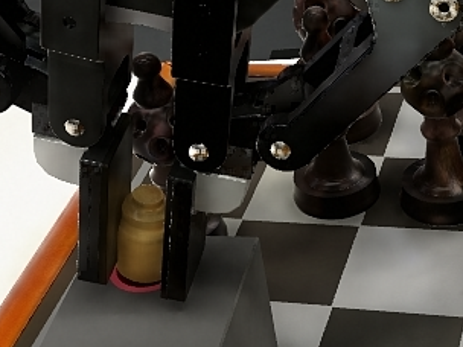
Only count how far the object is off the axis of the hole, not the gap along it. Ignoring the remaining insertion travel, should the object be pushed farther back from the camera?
Yes.
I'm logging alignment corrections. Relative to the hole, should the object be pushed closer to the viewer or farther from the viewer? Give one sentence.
It should be pushed farther from the viewer.
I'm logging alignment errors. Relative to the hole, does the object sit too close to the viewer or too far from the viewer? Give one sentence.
It sits too close to the viewer.
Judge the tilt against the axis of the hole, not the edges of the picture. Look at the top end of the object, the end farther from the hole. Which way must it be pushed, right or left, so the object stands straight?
Left
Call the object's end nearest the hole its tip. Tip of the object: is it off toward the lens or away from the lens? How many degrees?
Away from the lens, 7°
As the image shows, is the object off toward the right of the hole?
No
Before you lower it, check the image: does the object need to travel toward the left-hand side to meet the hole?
No
